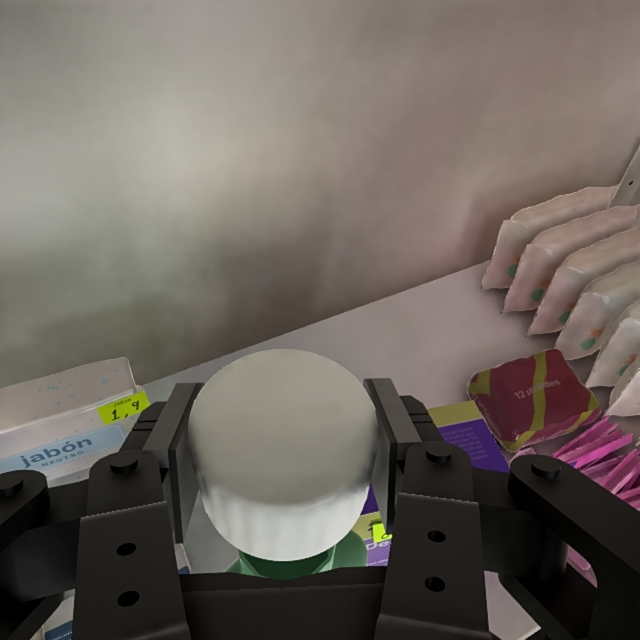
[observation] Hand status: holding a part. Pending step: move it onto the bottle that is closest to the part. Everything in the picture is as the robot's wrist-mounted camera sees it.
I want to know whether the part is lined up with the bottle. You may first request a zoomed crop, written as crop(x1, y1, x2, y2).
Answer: crop(140, 310, 470, 640)
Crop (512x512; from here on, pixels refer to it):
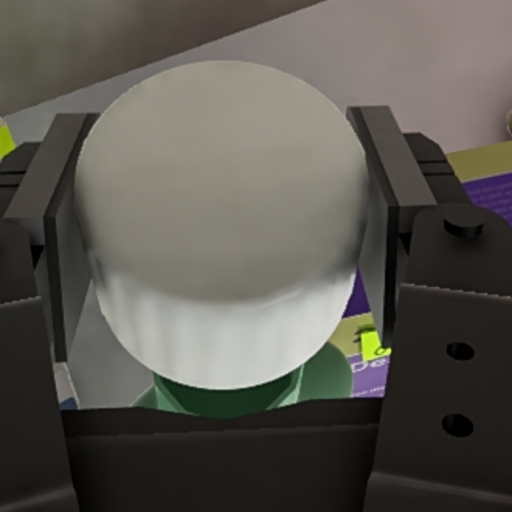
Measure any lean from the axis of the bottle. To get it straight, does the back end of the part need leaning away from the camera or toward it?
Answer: Away from the camera
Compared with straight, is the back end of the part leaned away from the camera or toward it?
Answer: Toward the camera
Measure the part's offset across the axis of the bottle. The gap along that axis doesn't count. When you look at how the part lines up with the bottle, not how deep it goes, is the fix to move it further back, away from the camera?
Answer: Yes
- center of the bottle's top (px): (227, 346)
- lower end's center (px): (225, 264)
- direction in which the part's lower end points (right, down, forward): [-0.05, 0.62, 0.78]
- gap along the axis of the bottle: 68.4 mm
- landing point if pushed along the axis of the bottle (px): (227, 401)
